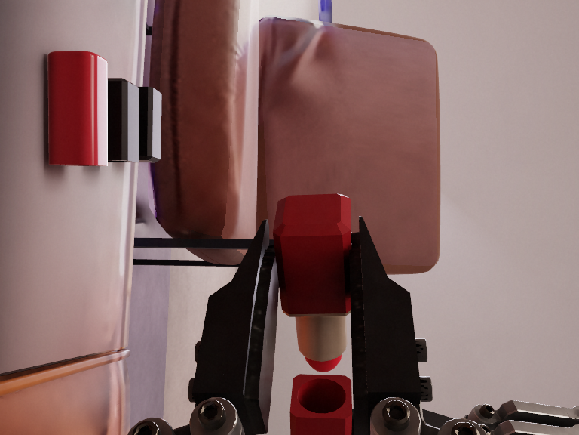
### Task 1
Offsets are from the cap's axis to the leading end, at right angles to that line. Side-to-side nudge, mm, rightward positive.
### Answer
-0.8 mm
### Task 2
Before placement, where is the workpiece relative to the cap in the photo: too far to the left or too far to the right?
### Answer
It's too far to the right.
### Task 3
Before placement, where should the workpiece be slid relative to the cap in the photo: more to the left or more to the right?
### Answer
It should be slid more to the left.
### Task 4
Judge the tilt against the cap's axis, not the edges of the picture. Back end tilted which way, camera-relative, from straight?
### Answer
Toward the camera.
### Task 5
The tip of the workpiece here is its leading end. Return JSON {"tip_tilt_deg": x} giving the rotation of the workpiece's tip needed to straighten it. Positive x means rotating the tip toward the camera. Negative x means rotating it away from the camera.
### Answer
{"tip_tilt_deg": 5}
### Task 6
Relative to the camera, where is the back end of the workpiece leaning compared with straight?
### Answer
Toward the camera
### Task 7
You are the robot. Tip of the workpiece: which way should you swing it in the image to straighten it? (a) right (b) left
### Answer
b
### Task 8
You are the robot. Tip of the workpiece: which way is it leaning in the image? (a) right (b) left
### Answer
a
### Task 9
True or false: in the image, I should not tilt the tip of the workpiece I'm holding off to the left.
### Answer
False
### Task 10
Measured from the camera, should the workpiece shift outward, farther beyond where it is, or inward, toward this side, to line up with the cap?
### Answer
Outward
